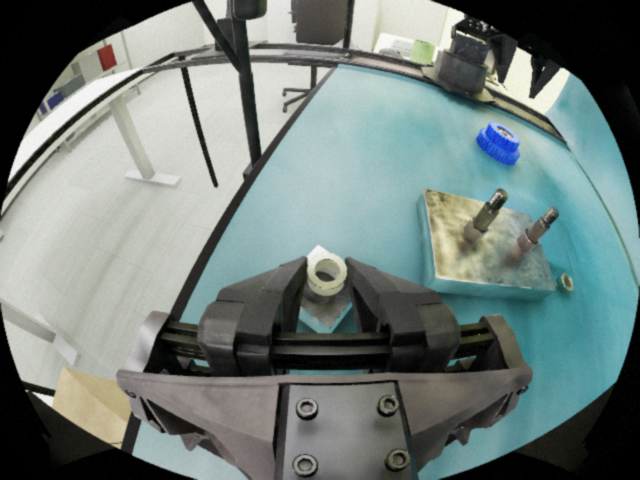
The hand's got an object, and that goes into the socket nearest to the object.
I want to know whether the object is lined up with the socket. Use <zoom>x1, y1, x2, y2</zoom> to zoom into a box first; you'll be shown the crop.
<zoom>270, 230, 380, 340</zoom>
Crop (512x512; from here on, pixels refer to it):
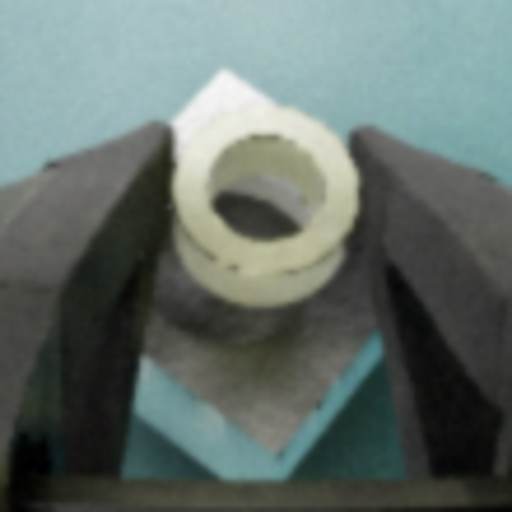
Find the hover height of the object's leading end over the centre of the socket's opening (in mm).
4 mm
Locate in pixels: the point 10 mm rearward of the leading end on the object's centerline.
[265, 193]
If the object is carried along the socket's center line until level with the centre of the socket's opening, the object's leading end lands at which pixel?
[259, 235]
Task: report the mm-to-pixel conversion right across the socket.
7.1
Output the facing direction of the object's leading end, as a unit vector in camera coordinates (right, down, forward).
[-0.04, 0.54, 0.84]
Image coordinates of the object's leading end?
[261, 223]
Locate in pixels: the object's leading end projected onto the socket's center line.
[230, 242]
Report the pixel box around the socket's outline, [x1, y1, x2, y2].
[133, 170, 324, 342]
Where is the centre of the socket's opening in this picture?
[228, 253]
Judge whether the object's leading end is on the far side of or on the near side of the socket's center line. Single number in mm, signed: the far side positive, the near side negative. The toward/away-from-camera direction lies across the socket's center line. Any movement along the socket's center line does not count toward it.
3
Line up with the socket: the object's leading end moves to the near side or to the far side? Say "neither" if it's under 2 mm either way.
Near side
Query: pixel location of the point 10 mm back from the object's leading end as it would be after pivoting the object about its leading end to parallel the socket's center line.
[266, 190]
